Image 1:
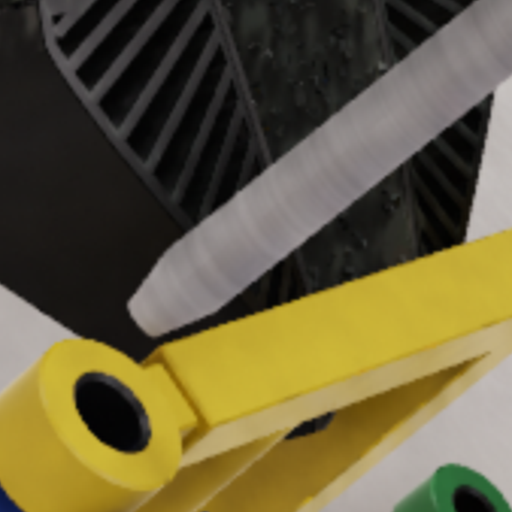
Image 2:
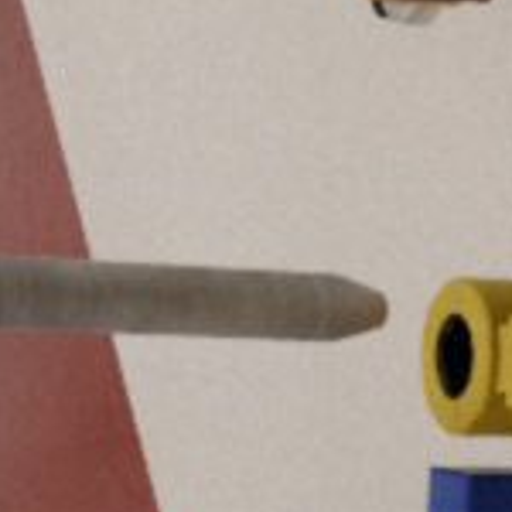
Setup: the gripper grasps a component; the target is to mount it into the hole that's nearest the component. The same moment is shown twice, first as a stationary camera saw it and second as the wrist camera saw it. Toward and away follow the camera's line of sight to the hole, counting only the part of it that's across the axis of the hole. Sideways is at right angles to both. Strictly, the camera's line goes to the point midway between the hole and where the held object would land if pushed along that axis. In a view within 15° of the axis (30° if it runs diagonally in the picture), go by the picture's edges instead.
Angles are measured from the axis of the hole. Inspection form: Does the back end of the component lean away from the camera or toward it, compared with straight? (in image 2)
The back end leans 16° toward the camera.
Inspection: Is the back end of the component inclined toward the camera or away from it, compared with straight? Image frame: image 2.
The back end is inclined 16° toward the camera.
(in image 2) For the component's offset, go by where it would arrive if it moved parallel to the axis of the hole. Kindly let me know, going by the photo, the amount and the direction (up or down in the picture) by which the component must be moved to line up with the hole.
Down, 3.9 mm
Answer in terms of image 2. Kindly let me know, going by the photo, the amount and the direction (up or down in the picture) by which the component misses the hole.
Up, 3.9 mm
